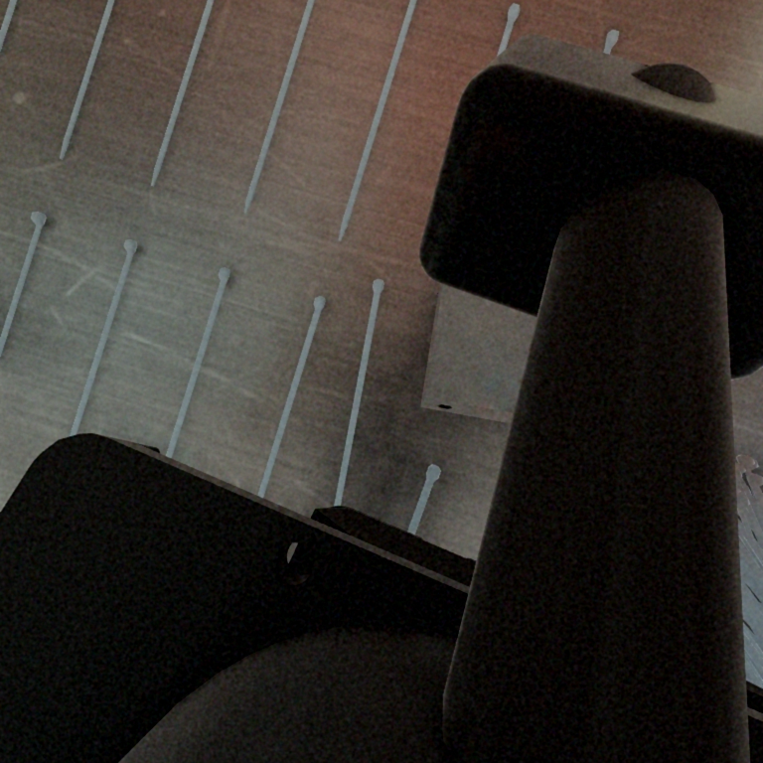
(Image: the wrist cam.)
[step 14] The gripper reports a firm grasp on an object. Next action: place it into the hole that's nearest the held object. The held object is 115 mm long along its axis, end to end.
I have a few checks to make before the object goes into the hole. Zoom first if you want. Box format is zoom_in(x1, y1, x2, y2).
zoom_in(300, 380, 540, 620)
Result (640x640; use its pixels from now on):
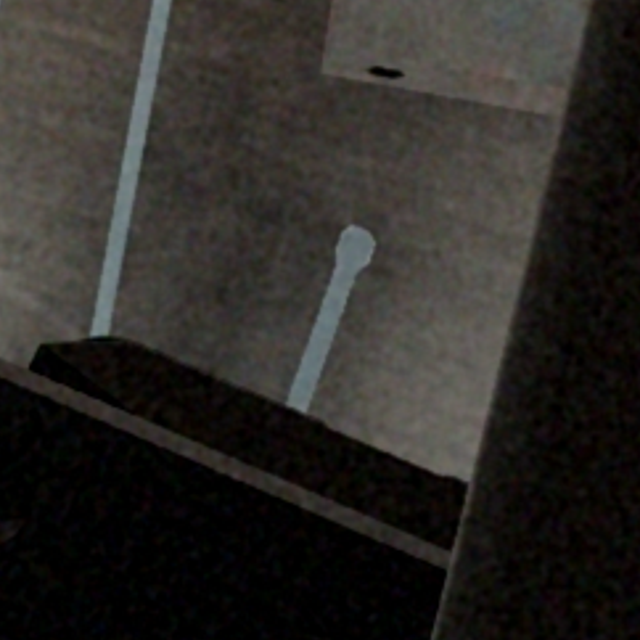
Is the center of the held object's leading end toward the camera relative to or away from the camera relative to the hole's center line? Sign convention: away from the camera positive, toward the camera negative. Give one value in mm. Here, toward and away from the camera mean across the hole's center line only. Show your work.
Leading end at (362, 228), hole at (385, 72)
Gap along the axis ≈ 19.9 mm
Pushed straight in, it lands at (382, 83)
Its miss has a component of 11.2 px away from the camera
Scale that way ≈ 1.88 px/mm
Offset = 11.2 / 1.88 = 6.0 mm
Answer: 6.0
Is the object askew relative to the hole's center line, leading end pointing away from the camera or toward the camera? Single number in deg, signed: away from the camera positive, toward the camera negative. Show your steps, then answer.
If it were straight, the object would be seen about 83° from end-on
It's seen about 86° from end-on
Its rear end leans 86 - 83 = 3° away from the camera, so its leading end points toward the camera
Answer: -3
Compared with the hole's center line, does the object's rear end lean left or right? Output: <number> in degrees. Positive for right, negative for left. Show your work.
Leading end at (362, 228)
20 mm back along its center line: (308, 377)
If it were straight, that would be at (340, 387)
The difference has a component of 32.9 px left
At about 7.99 px/mm, that's 32.9 / 7.99 = 4.1 mm
Its rear end leans asin(4.1 / 20) = 12° that way, so its leading end points right
Answer: -12
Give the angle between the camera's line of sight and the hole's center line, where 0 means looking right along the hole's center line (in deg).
75°
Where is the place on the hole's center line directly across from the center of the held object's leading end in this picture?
(364, 223)
